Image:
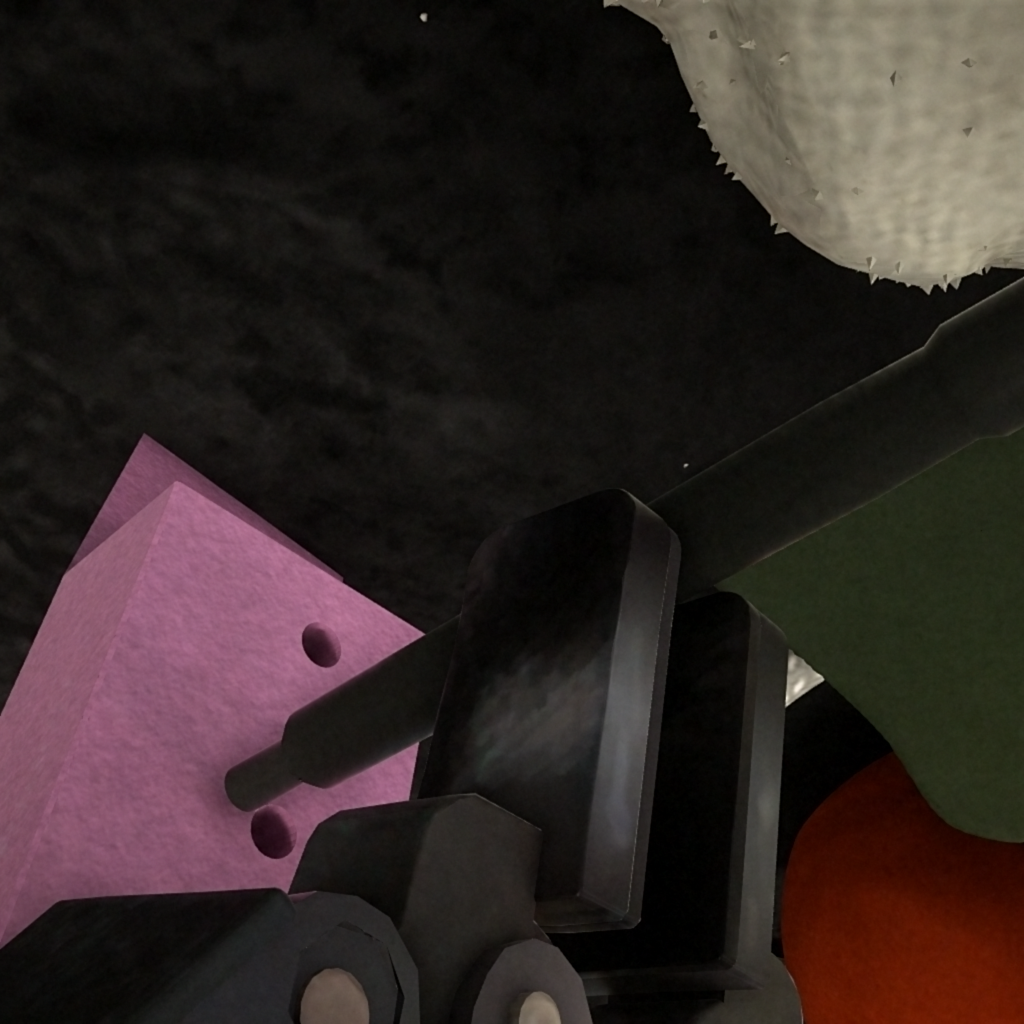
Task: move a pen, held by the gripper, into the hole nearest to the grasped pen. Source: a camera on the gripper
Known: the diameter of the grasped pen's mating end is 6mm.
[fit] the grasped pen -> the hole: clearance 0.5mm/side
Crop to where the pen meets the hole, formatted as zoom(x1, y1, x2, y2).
zoom(20, 620, 410, 1010)
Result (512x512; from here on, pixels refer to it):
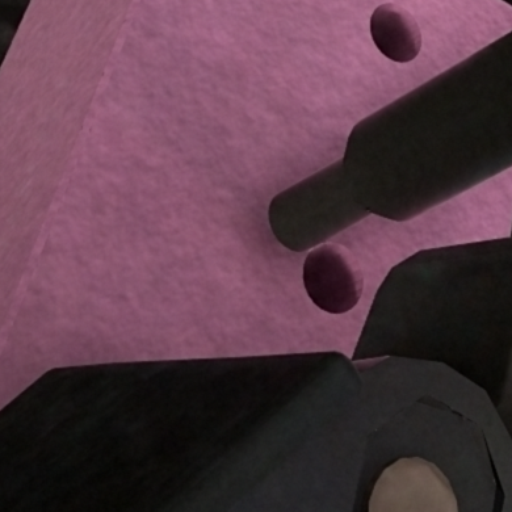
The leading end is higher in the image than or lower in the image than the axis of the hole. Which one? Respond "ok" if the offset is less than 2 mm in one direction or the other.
higher
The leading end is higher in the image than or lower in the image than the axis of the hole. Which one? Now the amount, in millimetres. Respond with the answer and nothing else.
higher, 6.4 mm
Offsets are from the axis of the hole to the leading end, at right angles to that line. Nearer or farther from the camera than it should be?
nearer
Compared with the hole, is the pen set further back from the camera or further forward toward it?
Further forward
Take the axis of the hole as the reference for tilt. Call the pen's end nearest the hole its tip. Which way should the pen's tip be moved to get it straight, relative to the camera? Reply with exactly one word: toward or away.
away
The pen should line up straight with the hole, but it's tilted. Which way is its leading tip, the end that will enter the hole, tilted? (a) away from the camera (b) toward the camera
b
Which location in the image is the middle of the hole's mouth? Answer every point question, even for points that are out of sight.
(333, 277)
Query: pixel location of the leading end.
(294, 221)
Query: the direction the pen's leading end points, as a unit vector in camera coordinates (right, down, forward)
[-0.75, 0.47, 0.46]
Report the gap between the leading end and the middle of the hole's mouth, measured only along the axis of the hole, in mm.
5.6 mm
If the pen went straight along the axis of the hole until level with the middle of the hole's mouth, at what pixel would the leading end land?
(261, 237)
